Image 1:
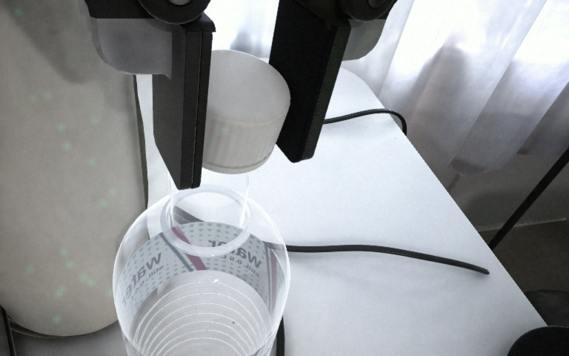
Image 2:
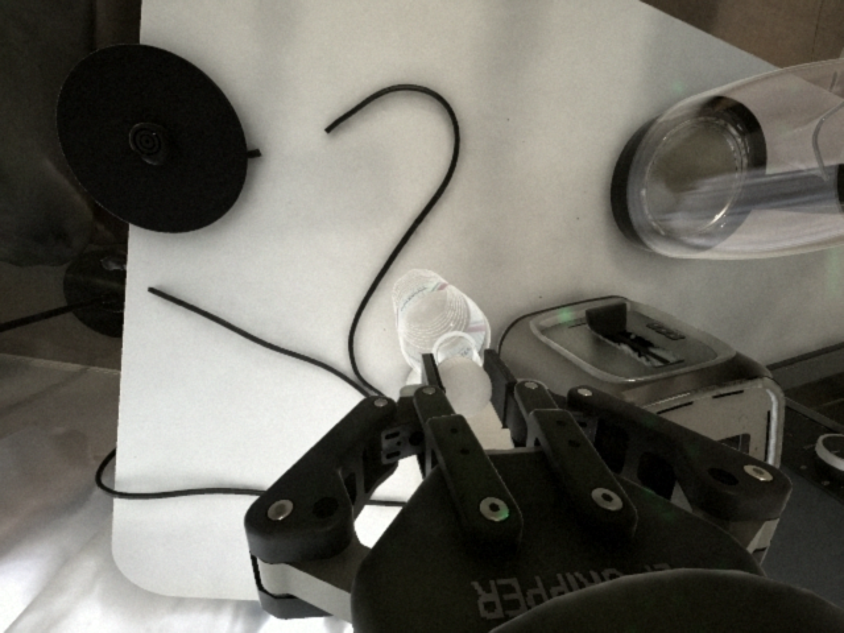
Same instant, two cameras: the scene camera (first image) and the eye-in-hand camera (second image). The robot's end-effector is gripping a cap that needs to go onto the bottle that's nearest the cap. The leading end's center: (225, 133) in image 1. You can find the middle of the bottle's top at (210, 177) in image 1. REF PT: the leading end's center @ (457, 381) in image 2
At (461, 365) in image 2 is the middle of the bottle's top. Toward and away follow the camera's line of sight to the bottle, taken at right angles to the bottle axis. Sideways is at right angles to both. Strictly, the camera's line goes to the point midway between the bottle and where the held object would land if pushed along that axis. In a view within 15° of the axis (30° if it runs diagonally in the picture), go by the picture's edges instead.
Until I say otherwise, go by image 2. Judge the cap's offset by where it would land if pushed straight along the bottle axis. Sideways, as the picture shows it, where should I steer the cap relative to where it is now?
Further right

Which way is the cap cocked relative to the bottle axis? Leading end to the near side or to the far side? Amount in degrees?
11.1° to the far side
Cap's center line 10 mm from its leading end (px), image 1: (232, 107)
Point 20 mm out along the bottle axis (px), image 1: (213, 119)
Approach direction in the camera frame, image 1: [-0.16, 0.72, 0.67]
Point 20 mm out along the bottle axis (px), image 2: (471, 381)
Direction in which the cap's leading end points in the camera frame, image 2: [-0.10, -0.07, 0.99]
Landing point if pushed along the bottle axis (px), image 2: (452, 371)
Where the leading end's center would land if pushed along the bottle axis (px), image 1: (223, 166)
